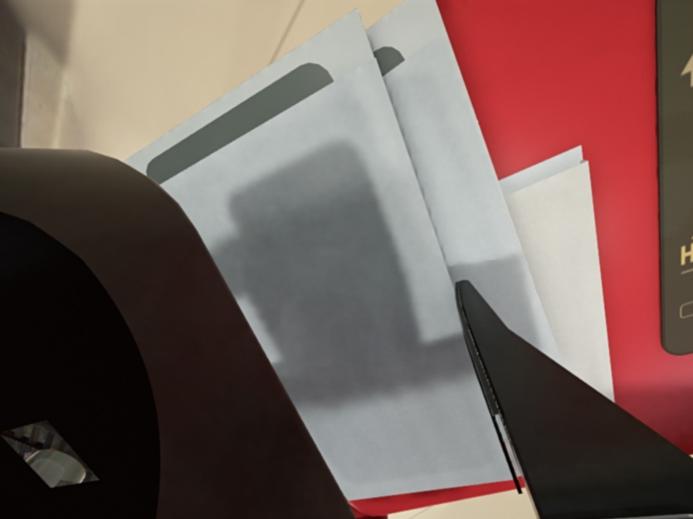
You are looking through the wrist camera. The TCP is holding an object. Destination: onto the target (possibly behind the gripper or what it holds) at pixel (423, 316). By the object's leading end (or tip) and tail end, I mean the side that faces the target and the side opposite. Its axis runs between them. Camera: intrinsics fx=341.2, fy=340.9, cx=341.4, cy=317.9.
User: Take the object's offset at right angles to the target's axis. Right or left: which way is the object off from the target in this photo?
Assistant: It's off to the left.
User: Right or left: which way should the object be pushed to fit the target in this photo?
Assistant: It should be pushed to the right.
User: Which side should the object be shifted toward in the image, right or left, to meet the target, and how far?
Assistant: Right, 29.1 mm
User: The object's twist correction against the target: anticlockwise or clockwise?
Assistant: The twist correction is anticlockwise.
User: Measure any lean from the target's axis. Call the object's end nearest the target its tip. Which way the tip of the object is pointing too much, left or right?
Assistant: It points too much to the right.
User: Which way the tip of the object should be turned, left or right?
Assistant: It should be turned to the left.
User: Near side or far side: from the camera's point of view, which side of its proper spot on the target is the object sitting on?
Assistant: Far side
